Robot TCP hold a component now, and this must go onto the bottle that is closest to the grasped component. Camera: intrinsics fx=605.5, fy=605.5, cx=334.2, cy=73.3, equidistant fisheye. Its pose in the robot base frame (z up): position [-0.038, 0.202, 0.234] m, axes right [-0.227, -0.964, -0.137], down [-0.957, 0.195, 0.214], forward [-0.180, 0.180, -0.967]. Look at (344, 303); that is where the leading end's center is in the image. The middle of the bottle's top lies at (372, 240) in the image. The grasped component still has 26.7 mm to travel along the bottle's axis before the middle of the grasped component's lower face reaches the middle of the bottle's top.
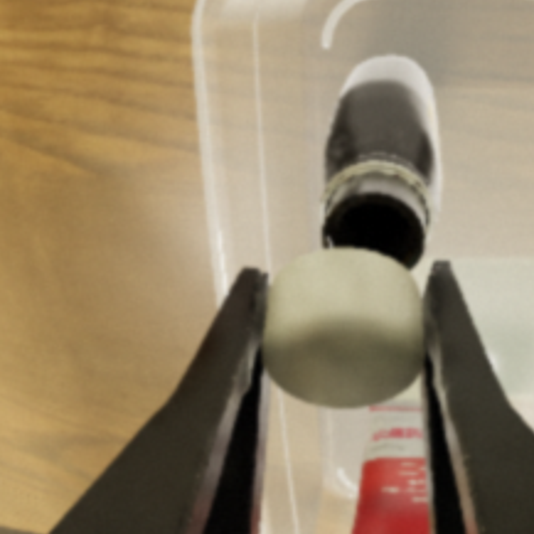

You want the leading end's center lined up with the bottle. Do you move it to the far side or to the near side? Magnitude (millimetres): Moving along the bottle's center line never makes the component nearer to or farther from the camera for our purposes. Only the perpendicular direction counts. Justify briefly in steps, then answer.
Leading end at (344, 303), bottle at (372, 240)
Gap along the axis ≈ 26.7 mm
Pushed straight on, it lands at (358, 240)
Its miss has a component of 1.9 px to the far side
Scale that way ≈ 3.75 px/mm
Offset = 1.9 / 3.75 = 0.5 mm
Answer: near side, 0.5 mm
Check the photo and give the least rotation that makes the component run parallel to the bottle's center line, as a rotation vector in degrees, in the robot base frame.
[-3, 13, 0]
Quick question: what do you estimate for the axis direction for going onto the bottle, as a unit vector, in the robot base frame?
[0.00, 0.00, -1.00]
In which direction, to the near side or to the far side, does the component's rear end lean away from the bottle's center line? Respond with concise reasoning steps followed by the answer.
If it were straight, the component would be seen about 35° from end-on
It's seen about 46° from end-on
Its rear end leans 46 - 35 = 11° to the far side, so its leading end points to the near side
Answer: far side
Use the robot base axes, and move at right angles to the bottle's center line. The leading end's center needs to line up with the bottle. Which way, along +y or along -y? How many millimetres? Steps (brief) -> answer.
Move right ≈ 3.3 mm, along [-0.37, -0.93, 0.00]
Move to the far side ≈ -0.5 mm, along [-0.93, 0.37, 0.00]
y: 3.3 × -0.93 + -0.5 × 0.37 = -3.3 mm
Answer: -y, 3.3 mm
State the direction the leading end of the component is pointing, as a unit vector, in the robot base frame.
[0.22, 0.06, -0.97]
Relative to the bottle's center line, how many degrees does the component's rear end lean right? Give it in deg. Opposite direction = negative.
8
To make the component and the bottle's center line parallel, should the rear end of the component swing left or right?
left
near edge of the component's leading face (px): (357, 247)
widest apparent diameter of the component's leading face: 153 px
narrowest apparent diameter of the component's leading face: 104 px
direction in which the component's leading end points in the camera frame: [0.03, -0.41, 0.91]
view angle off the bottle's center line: 28°
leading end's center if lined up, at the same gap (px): (361, 304)
